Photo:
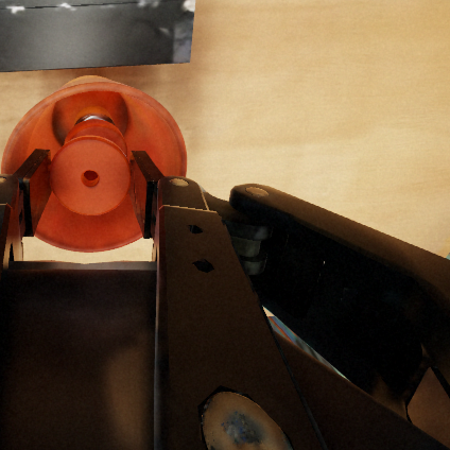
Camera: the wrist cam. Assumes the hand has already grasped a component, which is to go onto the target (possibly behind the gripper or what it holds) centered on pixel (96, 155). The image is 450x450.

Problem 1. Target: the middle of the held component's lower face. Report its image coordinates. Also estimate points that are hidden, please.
[91, 172]
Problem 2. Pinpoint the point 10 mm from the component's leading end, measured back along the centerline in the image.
[90, 180]
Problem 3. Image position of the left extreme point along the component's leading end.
[52, 176]
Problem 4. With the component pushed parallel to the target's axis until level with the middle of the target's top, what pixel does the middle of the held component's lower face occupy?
[89, 152]
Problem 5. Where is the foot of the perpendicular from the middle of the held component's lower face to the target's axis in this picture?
[99, 176]
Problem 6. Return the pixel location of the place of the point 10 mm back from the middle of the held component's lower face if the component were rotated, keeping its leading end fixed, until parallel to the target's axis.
[91, 182]
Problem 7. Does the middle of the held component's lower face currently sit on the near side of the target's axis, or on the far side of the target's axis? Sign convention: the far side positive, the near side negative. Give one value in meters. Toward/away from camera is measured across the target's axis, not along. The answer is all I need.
-0.0024
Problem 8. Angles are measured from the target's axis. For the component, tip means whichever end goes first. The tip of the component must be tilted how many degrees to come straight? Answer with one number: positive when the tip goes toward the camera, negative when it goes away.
+7°
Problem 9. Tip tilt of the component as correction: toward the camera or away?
As correction, the tip should be tilted 7° toward the camera.
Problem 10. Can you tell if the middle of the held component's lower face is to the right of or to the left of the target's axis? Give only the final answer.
left
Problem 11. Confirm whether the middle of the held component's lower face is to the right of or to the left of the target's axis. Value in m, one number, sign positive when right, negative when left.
-0.0036
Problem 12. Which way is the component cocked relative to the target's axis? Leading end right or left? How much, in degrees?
right, 2°
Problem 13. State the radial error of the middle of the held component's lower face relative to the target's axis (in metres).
0.0043 m
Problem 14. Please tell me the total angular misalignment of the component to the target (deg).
8°
